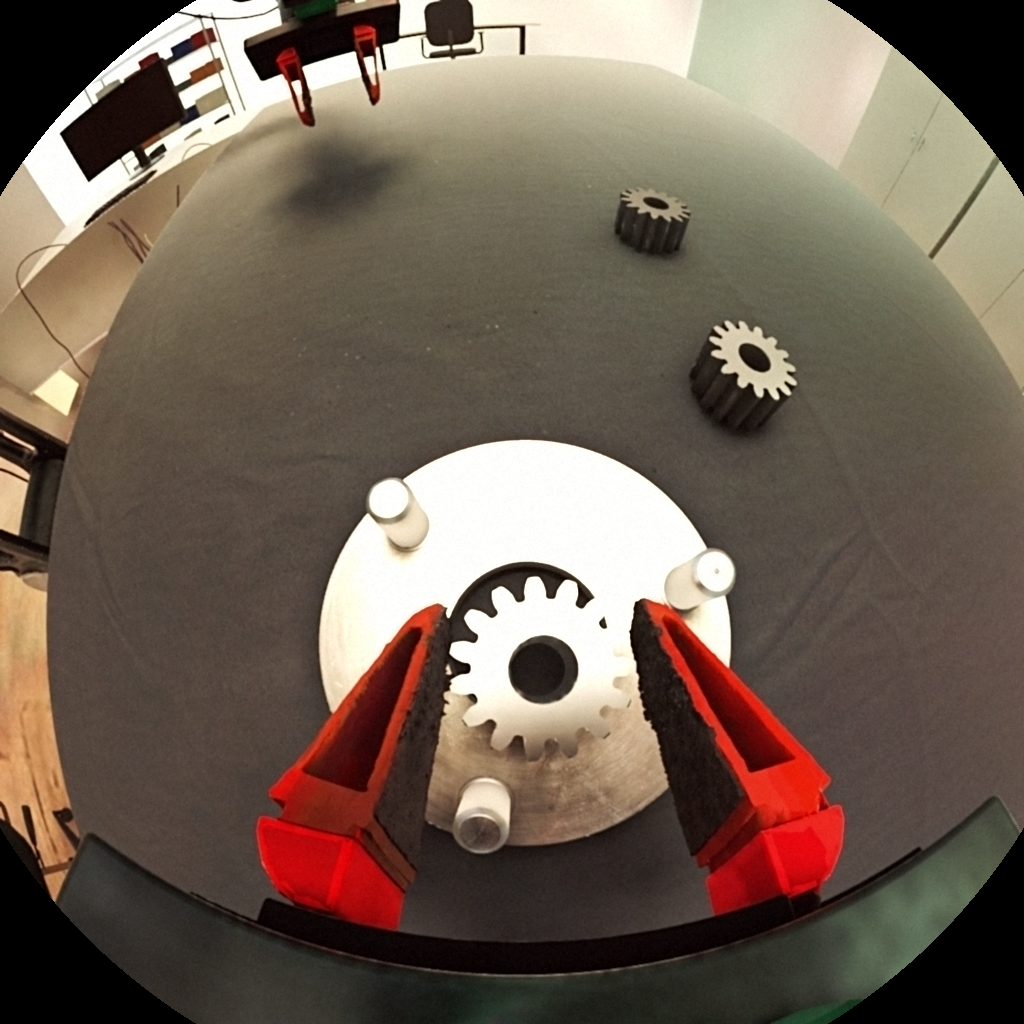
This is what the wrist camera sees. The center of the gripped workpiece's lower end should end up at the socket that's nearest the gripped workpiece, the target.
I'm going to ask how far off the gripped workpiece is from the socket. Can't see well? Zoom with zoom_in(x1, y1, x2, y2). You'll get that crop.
zoom_in(320, 460, 680, 820)
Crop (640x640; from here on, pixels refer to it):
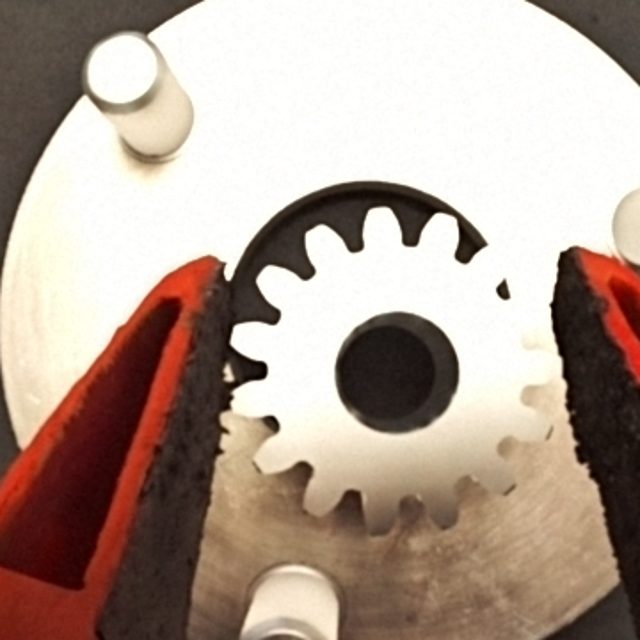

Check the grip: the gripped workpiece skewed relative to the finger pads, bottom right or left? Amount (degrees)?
0°

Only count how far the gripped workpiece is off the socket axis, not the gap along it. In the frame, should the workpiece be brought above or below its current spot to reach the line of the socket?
Above

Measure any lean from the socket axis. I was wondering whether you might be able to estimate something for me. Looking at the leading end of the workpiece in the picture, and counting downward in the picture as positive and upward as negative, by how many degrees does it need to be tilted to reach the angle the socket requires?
-2°

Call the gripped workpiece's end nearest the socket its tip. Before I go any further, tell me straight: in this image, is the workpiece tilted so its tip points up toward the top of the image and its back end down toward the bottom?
No

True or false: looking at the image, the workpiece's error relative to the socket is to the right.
True

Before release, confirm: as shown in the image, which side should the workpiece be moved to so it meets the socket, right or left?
Left

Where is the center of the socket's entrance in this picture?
(369, 320)

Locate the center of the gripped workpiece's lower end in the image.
(387, 372)

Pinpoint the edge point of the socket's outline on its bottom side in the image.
(369, 464)

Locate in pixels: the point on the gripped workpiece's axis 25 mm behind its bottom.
(397, 372)

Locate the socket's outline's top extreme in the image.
(368, 178)

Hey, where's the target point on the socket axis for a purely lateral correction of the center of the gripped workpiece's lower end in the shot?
(371, 318)

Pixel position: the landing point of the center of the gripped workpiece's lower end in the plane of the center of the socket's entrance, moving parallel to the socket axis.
(383, 370)
